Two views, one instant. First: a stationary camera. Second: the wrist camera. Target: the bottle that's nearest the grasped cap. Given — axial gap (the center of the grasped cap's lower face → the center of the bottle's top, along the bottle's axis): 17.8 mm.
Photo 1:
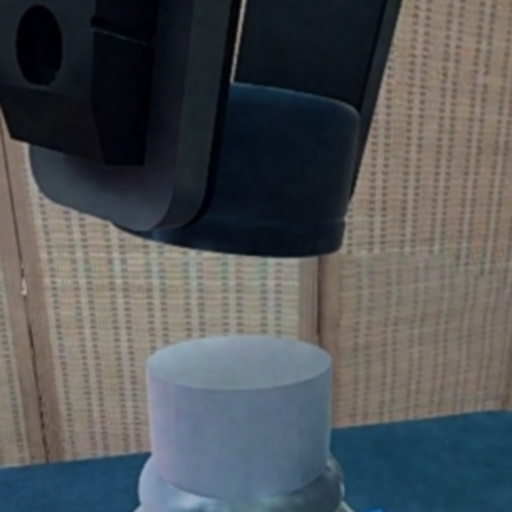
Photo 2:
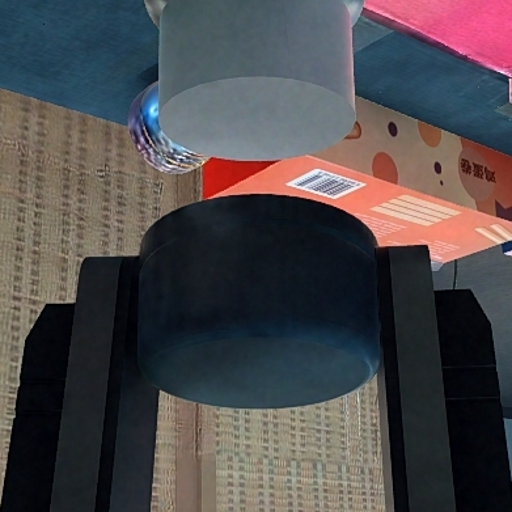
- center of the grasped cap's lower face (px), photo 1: (227, 233)
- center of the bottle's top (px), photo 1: (238, 357)
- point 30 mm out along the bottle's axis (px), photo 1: (236, 138)
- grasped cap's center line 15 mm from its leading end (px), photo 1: (239, 117)
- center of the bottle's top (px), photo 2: (257, 123)
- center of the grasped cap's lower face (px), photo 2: (260, 251)
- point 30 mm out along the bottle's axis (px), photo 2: (260, 337)
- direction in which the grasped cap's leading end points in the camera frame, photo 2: [-0.02, -0.91, 0.42]
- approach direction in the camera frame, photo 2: [-0.03, -0.96, 0.28]
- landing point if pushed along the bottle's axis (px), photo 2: (258, 129)
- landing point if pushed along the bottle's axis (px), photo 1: (229, 355)
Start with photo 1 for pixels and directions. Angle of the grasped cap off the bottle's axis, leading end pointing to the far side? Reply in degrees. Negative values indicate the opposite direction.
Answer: 5
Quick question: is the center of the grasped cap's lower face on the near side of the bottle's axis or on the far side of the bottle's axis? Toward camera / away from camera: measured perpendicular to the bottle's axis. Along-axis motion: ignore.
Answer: far side
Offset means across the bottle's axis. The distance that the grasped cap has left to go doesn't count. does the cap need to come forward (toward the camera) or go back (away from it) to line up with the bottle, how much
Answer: forward, 1.1 mm
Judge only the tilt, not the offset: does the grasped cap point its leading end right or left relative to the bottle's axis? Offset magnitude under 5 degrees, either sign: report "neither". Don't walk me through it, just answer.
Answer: left
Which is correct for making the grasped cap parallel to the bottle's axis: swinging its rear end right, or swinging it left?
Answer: left
